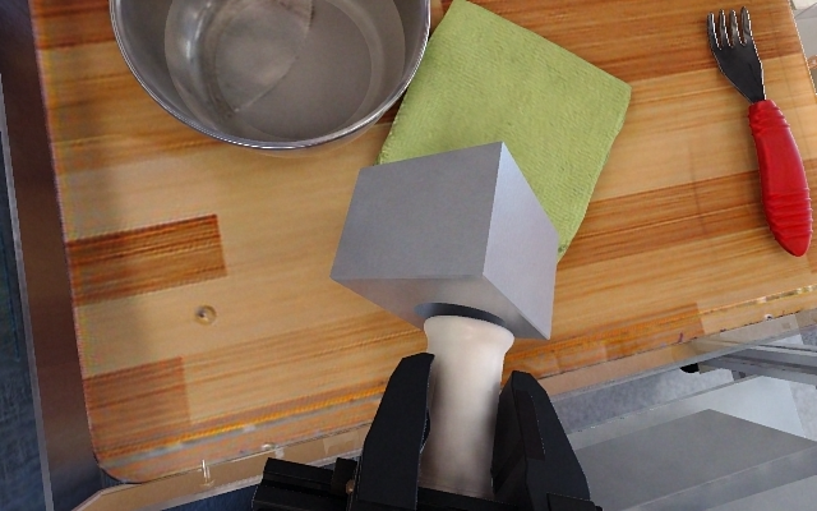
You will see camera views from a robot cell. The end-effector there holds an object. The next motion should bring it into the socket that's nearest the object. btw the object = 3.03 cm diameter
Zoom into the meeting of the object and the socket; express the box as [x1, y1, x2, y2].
[350, 201, 660, 511]
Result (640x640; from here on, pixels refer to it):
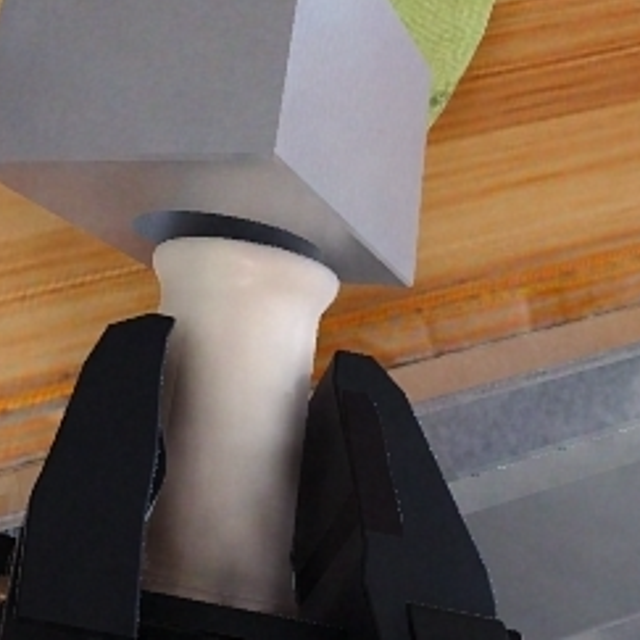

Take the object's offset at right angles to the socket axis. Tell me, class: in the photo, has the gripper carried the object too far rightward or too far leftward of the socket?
It has carried it too far rightward.

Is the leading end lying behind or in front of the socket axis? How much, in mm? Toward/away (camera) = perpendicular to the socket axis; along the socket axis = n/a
Behind, 3.6 mm

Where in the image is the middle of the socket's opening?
x=225, y=241

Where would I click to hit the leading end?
x=245, y=262

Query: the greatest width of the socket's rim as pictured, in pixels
193 px

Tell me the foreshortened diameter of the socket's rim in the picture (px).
48 px

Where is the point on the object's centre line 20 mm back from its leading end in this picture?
x=226, y=386

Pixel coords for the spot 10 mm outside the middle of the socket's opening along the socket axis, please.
x=215, y=302

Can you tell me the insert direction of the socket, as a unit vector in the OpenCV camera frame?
[0.20, -0.91, 0.36]

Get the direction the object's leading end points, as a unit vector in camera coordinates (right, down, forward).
[0.20, -0.91, 0.36]

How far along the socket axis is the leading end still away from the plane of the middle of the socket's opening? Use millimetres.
2.0 mm

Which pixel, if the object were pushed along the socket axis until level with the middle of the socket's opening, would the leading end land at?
x=247, y=251
